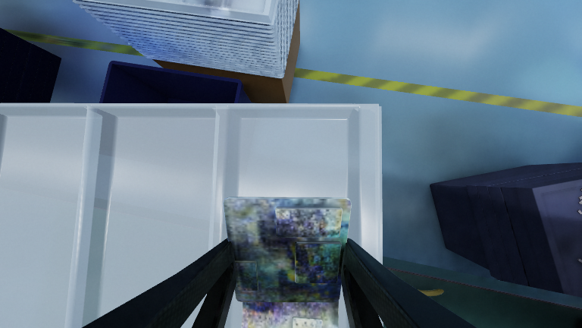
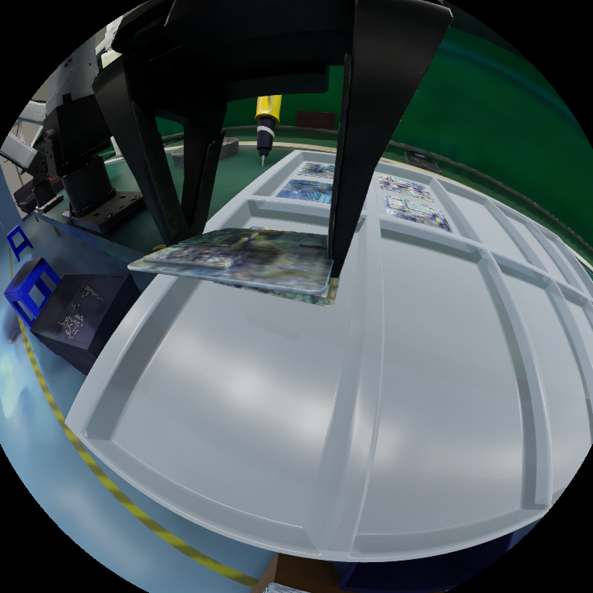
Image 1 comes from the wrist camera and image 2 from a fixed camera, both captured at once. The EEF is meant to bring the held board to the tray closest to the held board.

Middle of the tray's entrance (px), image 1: [288, 238]
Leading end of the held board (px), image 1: [287, 254]
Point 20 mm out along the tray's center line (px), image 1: [286, 252]
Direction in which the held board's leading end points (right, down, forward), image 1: [0.00, -0.32, 0.95]
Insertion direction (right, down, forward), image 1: [0.06, 0.07, 1.00]
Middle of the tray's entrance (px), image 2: [259, 290]
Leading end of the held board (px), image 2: [252, 247]
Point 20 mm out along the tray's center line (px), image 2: [254, 251]
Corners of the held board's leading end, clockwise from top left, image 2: [124, 269], [226, 229], [339, 238], [324, 297]
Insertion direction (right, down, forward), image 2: [-0.02, 0.67, 0.74]
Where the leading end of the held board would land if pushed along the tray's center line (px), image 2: [257, 289]
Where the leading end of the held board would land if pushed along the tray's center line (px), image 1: [290, 239]
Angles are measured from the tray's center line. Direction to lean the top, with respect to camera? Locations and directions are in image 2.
Toward the camera.
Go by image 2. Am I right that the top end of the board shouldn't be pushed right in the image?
Yes
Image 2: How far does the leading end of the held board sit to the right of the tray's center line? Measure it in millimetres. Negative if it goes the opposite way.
-1
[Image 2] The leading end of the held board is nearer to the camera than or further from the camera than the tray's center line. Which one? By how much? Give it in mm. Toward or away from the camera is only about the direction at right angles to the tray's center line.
Further, 1 mm
